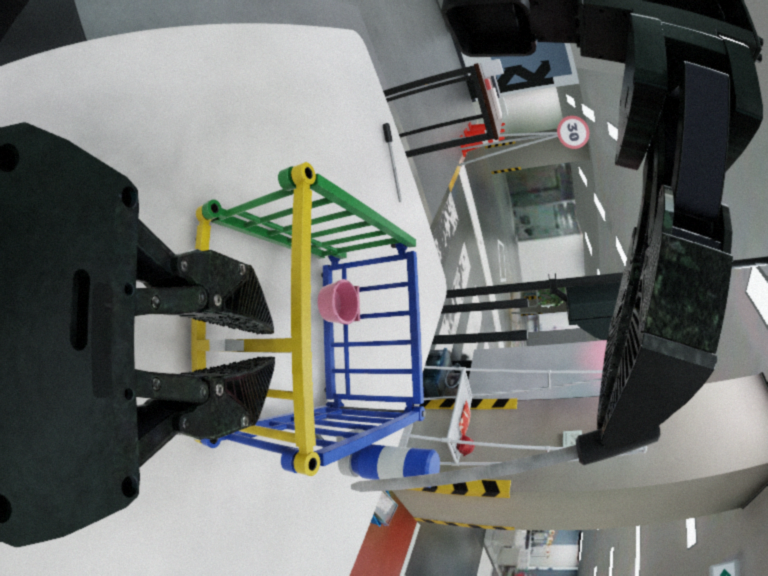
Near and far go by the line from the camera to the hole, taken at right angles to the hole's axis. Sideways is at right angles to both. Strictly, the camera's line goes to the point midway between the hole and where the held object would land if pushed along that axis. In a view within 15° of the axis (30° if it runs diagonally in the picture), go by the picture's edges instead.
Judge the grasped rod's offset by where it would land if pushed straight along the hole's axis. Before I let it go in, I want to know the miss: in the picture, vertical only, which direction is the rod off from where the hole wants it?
Down
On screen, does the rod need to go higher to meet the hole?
Yes
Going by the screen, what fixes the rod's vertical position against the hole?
Bring it higher
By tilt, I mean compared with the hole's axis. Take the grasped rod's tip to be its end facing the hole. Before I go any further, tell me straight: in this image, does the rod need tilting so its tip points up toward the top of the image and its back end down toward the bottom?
Yes
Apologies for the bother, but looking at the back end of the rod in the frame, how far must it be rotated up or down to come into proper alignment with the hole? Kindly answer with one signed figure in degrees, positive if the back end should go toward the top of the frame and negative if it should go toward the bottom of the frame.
-11.7°
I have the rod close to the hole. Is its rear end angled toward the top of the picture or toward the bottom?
Top
